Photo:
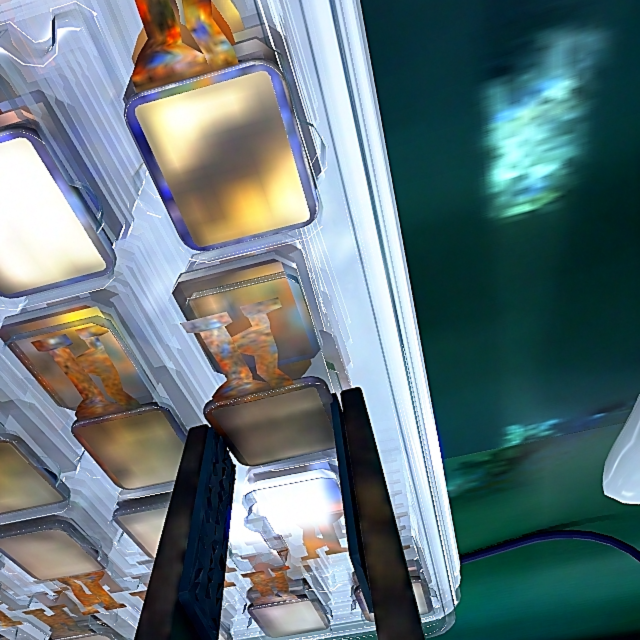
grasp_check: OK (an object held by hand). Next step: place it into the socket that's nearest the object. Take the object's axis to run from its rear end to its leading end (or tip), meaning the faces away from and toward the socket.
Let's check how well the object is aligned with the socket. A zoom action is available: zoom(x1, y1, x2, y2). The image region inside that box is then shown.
zoom(30, 150, 420, 540)
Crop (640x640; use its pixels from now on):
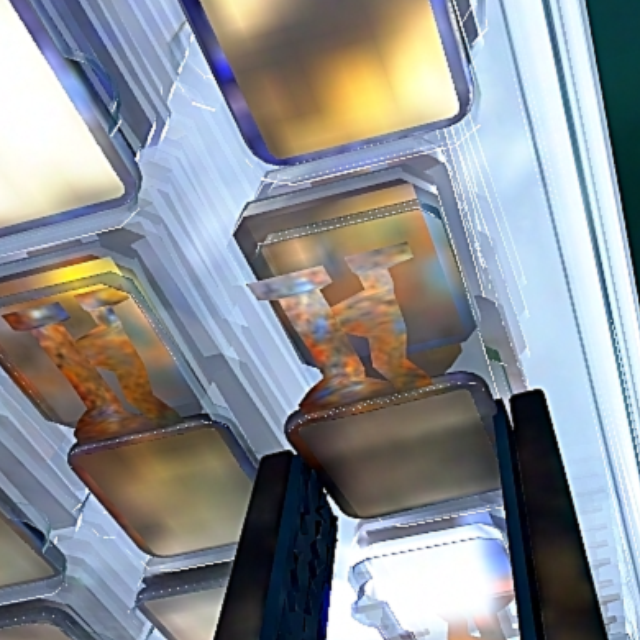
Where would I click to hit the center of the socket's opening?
(408, 391)
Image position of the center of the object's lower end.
(408, 445)
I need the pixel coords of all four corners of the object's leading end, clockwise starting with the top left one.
(273, 412), (480, 362), (522, 473), (349, 513)
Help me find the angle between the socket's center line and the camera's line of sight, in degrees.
47
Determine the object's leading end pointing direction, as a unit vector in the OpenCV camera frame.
[-0.13, -0.74, 0.66]
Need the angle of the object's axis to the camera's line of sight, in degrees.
59
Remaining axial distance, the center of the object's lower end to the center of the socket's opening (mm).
8.5 mm
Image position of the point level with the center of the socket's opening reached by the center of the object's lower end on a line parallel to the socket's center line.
(408, 409)
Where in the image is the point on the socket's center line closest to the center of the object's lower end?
(407, 427)
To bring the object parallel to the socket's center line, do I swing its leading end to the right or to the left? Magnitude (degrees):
5° right
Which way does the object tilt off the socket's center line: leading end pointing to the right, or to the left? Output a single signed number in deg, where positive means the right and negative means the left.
-5
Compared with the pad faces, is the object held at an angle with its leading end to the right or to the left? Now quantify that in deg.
0°
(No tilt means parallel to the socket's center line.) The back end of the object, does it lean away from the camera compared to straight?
Yes
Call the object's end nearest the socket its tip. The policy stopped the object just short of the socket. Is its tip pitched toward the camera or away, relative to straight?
Its tip is pitched toward the camera.
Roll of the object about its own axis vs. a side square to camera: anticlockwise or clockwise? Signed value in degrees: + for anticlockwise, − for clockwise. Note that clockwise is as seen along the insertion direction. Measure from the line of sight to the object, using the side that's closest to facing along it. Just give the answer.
13
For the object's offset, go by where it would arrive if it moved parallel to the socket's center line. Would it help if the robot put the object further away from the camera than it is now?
No
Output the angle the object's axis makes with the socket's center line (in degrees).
10
